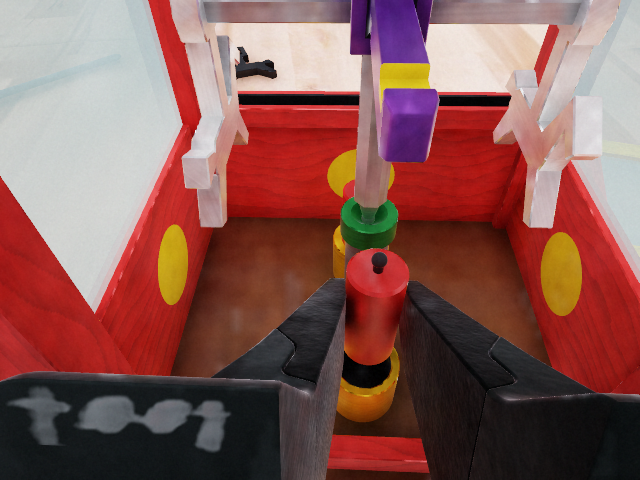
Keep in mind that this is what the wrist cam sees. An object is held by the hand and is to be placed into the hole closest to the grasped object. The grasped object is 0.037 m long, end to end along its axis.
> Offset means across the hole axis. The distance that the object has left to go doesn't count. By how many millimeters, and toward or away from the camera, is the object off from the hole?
2.6 mm away from the camera.
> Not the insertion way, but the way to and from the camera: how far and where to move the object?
2.6 mm closer to the camera
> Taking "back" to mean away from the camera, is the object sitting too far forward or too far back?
too far back
